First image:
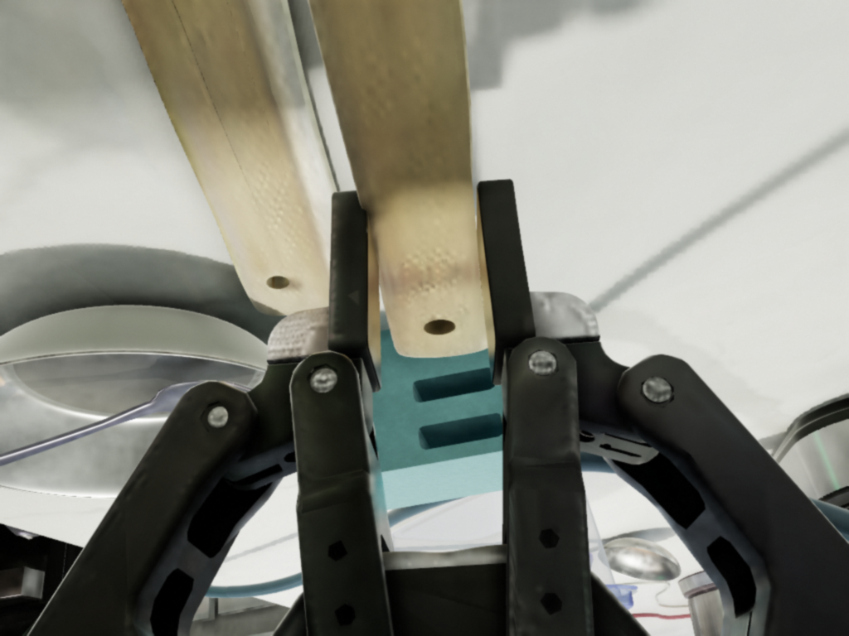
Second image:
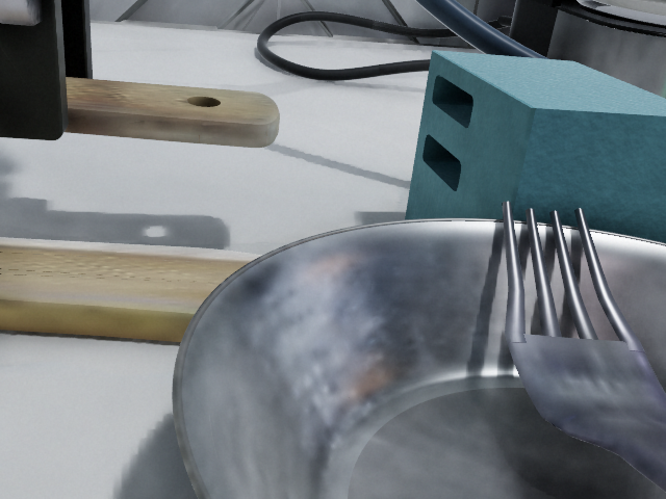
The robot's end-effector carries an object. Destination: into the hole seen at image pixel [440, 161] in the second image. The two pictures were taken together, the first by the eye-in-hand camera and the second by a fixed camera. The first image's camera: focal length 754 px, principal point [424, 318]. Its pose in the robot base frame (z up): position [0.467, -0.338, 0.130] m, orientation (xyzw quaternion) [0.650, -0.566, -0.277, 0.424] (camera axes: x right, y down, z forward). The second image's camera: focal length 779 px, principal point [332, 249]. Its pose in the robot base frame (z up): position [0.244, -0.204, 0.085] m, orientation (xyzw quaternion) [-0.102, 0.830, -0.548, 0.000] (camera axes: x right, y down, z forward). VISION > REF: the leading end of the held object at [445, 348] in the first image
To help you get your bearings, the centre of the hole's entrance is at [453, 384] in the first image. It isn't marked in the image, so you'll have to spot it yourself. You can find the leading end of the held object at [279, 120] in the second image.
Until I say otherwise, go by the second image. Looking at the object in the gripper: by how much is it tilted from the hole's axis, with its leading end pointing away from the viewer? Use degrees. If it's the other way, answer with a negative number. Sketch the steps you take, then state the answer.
If it were straight, the object would be seen about 80° from end-on
It's seen about 85° from end-on
Its rear end leans 85 - 80 = 5° away from the viewer, so its leading end points toward the viewer
Answer: -5
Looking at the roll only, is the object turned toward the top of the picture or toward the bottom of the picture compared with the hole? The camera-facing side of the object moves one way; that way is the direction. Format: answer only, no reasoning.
down
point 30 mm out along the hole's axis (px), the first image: [439, 346]
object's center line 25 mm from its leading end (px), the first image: [438, 304]
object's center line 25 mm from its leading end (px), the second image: [179, 113]
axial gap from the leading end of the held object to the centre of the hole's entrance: 44.4 mm
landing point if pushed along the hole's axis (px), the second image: [441, 129]
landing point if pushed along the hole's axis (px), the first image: [466, 405]
